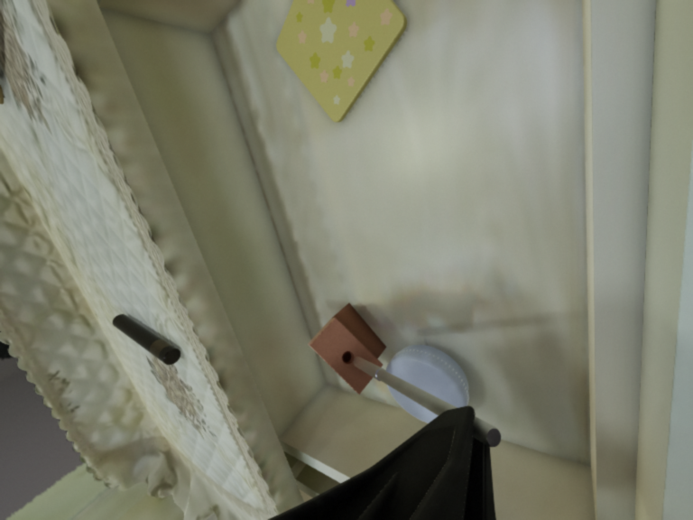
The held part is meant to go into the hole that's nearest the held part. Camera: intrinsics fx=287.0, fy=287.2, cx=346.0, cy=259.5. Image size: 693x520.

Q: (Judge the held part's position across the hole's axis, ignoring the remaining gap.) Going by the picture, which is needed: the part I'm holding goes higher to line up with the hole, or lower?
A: higher

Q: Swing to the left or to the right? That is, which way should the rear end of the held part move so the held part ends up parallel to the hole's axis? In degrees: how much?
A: Left, 4°

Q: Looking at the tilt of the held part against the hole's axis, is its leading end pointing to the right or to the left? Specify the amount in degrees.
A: Left, 4°

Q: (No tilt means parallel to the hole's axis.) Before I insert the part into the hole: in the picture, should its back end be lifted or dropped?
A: Lifted

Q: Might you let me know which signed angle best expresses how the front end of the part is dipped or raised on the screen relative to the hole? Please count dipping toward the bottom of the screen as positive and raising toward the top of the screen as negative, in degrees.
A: -4°

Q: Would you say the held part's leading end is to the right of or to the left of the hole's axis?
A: Right

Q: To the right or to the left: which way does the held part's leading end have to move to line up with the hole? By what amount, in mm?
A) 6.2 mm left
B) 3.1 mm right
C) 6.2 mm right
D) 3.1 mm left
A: D
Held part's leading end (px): [357, 361]
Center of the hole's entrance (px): [348, 357]
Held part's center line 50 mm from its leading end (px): [381, 374]
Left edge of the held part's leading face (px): [353, 362]
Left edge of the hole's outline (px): [342, 357]
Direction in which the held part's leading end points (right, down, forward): [-0.28, 0.16, 0.95]
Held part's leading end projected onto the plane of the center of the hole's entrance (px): [351, 359]
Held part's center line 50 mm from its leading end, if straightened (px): [376, 369]
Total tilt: 6°
